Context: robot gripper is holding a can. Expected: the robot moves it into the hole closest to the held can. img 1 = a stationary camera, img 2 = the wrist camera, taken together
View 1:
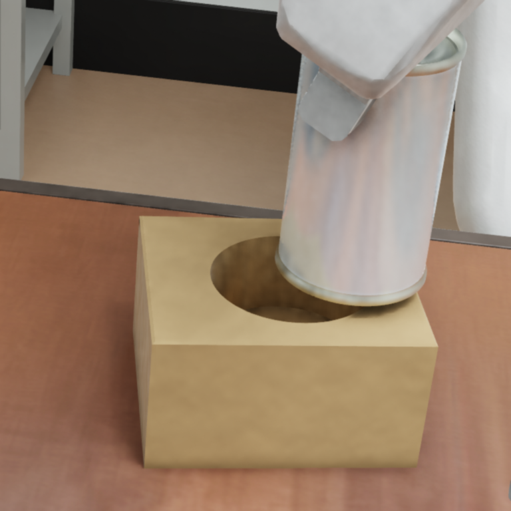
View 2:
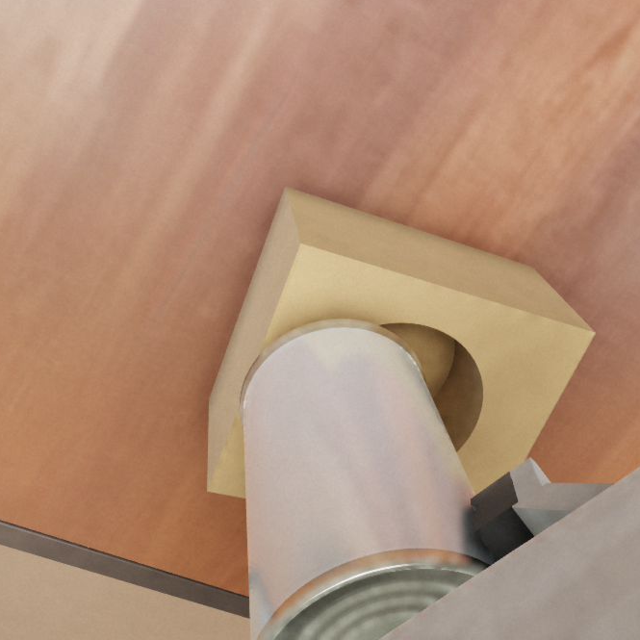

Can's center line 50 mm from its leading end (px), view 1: [369, 139]

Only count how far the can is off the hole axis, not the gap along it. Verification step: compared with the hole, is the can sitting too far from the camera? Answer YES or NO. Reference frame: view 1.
YES
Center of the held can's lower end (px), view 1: [350, 266]
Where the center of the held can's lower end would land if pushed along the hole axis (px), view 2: [331, 389]
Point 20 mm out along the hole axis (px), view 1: [298, 228]
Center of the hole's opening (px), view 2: [390, 408]
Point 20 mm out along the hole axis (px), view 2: [405, 449]
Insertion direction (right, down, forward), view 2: [-0.18, -0.42, 0.89]

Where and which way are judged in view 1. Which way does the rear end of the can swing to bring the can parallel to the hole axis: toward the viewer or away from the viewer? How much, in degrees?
0°

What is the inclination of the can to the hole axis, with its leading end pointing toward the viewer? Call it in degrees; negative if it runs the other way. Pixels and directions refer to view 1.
0
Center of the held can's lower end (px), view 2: [334, 400]
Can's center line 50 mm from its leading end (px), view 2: [362, 523]
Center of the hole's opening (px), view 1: [292, 277]
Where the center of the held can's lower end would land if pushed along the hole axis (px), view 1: [348, 280]

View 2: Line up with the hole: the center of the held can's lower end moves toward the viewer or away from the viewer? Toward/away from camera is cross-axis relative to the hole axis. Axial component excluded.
Away
